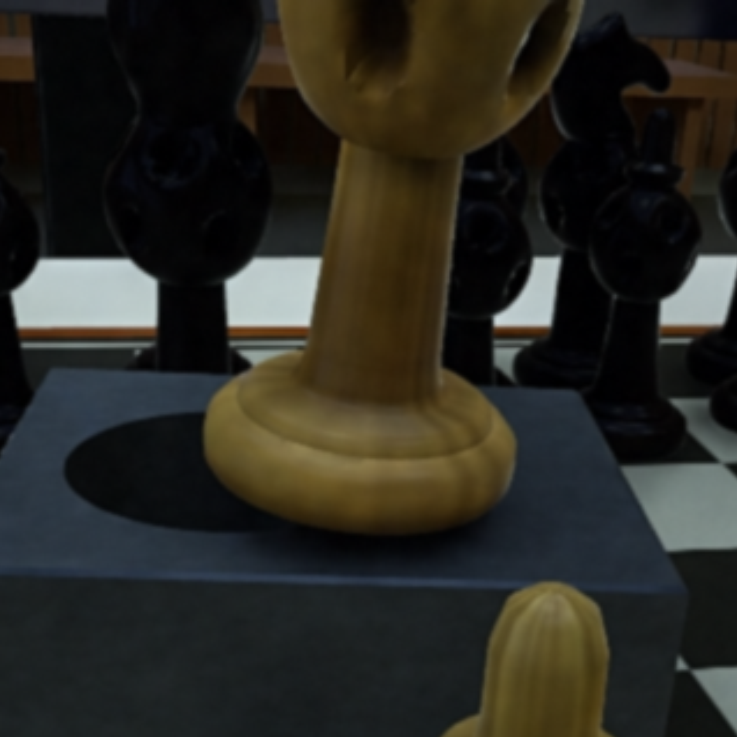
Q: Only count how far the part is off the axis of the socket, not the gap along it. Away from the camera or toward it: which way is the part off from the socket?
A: toward
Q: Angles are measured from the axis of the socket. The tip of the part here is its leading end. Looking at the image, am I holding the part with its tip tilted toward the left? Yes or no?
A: Yes
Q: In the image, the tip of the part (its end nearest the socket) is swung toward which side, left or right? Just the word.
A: left
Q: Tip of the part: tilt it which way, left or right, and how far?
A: 3° to the right
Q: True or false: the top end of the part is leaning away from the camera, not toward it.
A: False
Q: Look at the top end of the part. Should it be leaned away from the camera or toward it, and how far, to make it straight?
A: Away from the camera, 3 degrees
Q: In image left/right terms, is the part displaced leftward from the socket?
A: No
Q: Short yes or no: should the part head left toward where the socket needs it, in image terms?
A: Yes
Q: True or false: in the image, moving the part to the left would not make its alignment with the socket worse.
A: True
